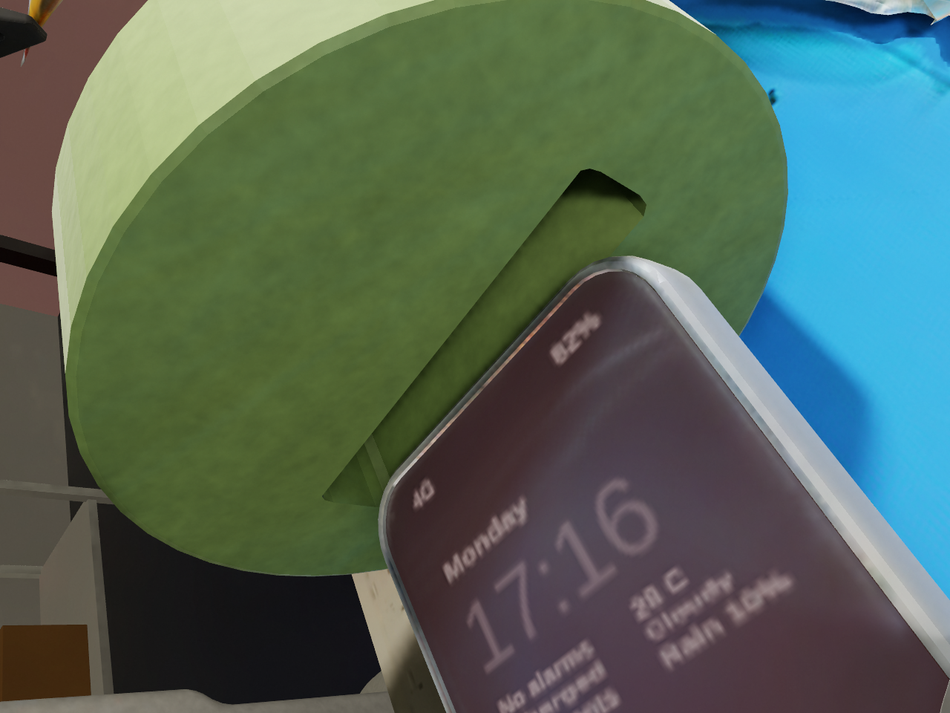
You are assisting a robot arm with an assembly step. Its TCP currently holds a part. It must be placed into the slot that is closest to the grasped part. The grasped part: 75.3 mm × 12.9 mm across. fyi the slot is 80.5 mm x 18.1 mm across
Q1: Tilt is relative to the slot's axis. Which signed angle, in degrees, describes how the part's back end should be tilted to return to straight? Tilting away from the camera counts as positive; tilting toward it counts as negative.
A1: -8°
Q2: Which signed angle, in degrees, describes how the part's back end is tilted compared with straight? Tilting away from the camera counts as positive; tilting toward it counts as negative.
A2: +8°
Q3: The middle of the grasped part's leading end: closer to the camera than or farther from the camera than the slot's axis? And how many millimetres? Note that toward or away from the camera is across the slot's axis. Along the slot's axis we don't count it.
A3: Farther, 1.5 mm
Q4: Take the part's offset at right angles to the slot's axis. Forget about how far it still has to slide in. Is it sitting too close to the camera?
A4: No
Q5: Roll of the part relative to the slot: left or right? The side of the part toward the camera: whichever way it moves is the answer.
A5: Left
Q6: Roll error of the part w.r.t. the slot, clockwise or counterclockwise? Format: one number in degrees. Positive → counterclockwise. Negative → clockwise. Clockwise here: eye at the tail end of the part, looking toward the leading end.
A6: 2
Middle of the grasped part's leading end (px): [495, 382]
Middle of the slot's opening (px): [474, 363]
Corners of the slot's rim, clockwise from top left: [586, 163], [654, 204], [392, 508], [318, 500]
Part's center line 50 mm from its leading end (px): [644, 648]
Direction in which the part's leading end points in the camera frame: [-0.41, -0.75, 0.52]
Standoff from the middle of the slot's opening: 5.0 mm
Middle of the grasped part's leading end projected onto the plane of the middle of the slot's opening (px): [484, 363]
